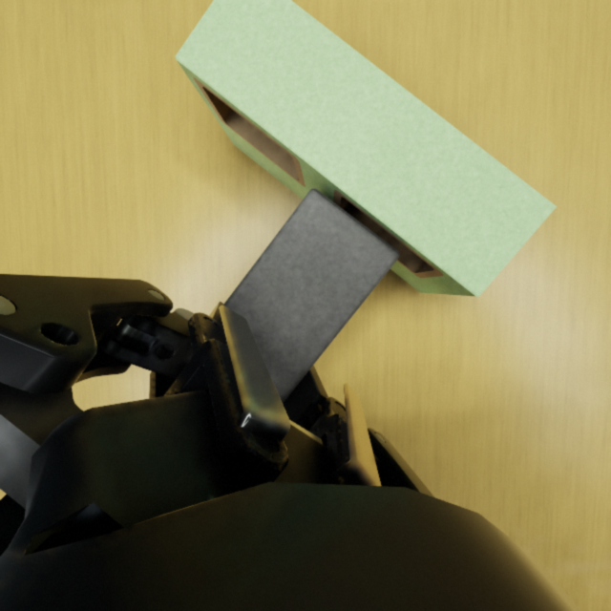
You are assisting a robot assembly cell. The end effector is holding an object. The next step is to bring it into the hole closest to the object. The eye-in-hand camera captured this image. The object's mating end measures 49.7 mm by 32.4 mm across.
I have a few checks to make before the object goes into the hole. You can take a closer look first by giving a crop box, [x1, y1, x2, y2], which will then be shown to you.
[270, 110, 540, 380]
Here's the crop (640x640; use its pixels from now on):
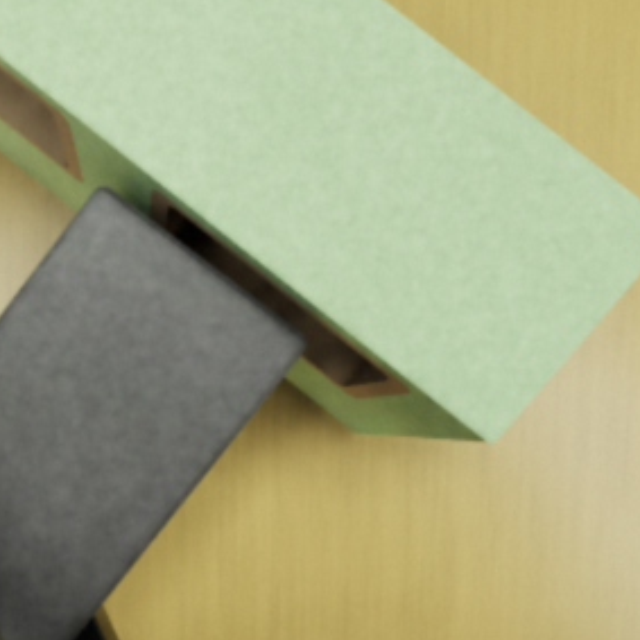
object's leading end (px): (200, 275)
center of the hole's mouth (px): (264, 304)
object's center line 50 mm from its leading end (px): (52, 468)
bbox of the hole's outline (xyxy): [163, 202, 392, 387]
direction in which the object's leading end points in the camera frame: [0.61, -0.79, -0.08]
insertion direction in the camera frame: [0.62, -0.78, -0.09]
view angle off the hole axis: 78°
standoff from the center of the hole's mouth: 0.0025 m
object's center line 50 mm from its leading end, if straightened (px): (49, 465)
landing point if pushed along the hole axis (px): (207, 265)
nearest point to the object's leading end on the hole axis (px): (256, 314)
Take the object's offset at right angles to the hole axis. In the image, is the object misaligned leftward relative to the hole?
Yes
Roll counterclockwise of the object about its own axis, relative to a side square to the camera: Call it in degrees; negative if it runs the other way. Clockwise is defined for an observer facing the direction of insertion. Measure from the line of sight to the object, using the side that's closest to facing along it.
+3
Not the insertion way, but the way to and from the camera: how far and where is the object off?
4.4 mm too far from the camera
